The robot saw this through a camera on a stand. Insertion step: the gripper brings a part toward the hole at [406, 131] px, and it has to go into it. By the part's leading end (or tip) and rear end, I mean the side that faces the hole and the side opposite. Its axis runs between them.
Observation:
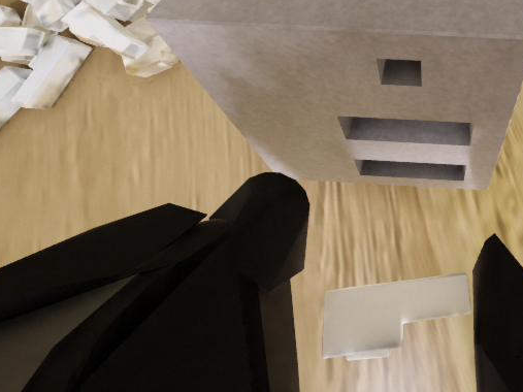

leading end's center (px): [398, 281]
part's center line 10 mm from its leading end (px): [401, 349]
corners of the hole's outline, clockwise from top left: [336, 115], [474, 123], [469, 145], [345, 139]
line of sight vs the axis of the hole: 63°
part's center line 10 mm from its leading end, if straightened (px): [391, 350]
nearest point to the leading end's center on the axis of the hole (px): [390, 265]
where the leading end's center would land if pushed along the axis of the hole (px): [410, 162]
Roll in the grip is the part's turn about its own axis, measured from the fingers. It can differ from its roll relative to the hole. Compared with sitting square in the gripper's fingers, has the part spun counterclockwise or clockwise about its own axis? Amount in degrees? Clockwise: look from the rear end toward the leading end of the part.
1° clockwise
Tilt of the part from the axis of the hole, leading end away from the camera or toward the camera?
toward
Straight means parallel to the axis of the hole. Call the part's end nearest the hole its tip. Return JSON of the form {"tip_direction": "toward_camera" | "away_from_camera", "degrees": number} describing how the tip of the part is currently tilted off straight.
{"tip_direction": "toward_camera", "degrees": 8}
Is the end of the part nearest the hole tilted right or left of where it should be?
left
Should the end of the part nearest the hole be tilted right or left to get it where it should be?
right
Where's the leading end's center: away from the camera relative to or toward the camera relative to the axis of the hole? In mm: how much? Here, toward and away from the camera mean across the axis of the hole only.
15 mm away
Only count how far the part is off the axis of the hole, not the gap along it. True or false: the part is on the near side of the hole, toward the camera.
False
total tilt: 13°
